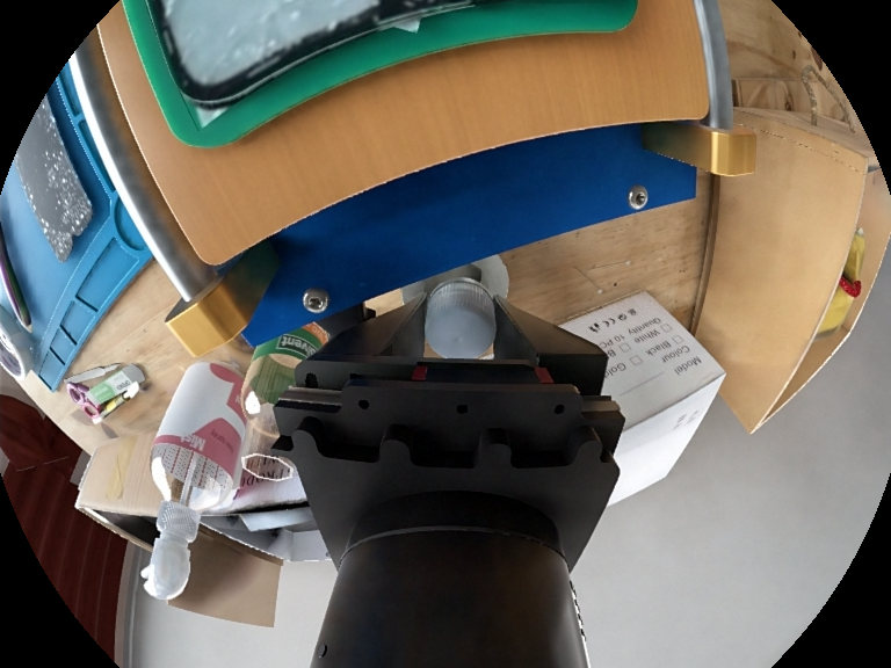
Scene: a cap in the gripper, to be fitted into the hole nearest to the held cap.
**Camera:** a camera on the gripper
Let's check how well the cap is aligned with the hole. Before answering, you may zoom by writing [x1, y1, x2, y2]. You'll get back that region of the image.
[380, 250, 500, 370]
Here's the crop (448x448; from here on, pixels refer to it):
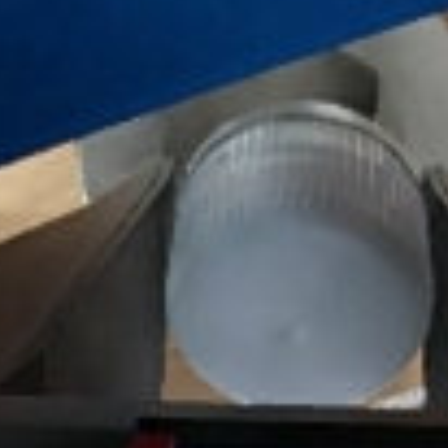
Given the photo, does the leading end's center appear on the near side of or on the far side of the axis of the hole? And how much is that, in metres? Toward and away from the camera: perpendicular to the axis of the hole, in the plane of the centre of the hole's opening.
Far side, 0.0029 m
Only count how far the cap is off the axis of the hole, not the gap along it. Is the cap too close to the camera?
No.
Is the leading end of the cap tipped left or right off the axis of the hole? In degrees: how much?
Right, 12°
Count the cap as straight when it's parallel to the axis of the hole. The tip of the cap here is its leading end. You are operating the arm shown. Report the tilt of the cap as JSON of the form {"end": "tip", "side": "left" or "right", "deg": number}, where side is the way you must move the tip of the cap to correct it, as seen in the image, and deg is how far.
{"end": "tip", "side": "left", "deg": 12}
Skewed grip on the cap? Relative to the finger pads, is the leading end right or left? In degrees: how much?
Right, 1°
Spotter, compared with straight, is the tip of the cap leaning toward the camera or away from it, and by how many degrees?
Away from the camera, 5°
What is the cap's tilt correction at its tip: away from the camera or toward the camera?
The tip needs 5° toward the camera.
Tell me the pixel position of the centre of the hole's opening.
(286, 156)
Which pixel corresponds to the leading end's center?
(302, 208)
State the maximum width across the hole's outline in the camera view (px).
249 px
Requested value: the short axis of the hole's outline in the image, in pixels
208 px
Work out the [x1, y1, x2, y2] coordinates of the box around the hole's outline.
[161, 43, 405, 258]
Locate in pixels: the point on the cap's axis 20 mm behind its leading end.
(299, 300)
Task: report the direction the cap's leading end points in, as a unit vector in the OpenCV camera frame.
[0.05, -0.61, 0.79]
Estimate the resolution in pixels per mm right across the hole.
7.4
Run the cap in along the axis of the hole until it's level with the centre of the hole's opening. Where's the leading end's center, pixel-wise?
(288, 174)
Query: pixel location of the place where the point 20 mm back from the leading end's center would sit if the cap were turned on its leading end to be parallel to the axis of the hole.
(337, 301)
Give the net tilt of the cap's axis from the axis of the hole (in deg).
13°
